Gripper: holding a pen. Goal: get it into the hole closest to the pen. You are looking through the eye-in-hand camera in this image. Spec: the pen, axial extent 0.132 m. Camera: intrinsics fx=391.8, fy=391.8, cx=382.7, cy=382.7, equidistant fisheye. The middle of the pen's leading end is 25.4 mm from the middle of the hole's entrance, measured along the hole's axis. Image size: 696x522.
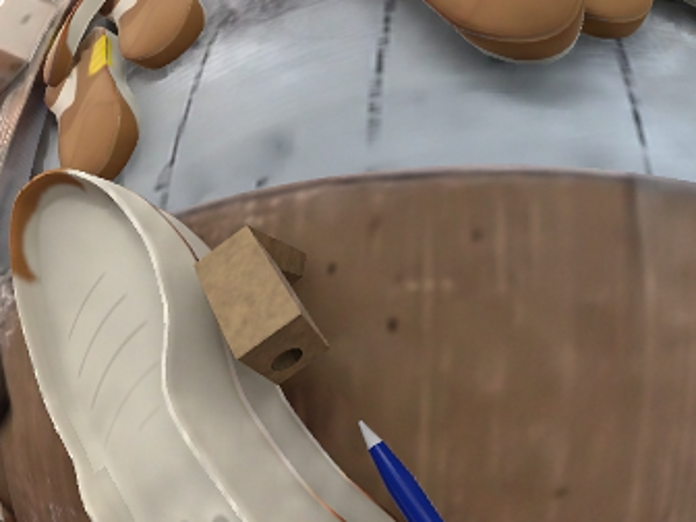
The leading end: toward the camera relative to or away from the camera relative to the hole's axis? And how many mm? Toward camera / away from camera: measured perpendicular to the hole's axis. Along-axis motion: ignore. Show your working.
Leading end at [360, 421], hole at [286, 359]
Gap along the axis ≈ 25.4 mm
Pushed straight in, it lands at [314, 350]
Its miss has a component of 6.4 px away from the camera
Scale that way ≈ 1.61 px/mm
Offset = 6.4 / 1.61 = 4.0 mm
Final answer: away, 4.0 mm
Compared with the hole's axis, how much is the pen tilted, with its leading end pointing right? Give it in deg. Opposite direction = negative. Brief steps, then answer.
Leading end at [360, 421]
20 mm back along its center line: [400, 483]
If it were straight, that would be at [400, 483]
The difference has a component of 0.0 px left
At about 3.85 px/mm, that's 0.0 / 3.85 = 0.0 mm
Its back end leans asin(0.0 / 20) = 0° that way
Final answer: 0
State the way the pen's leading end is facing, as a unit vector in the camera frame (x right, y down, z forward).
[-0.54, -0.78, 0.31]
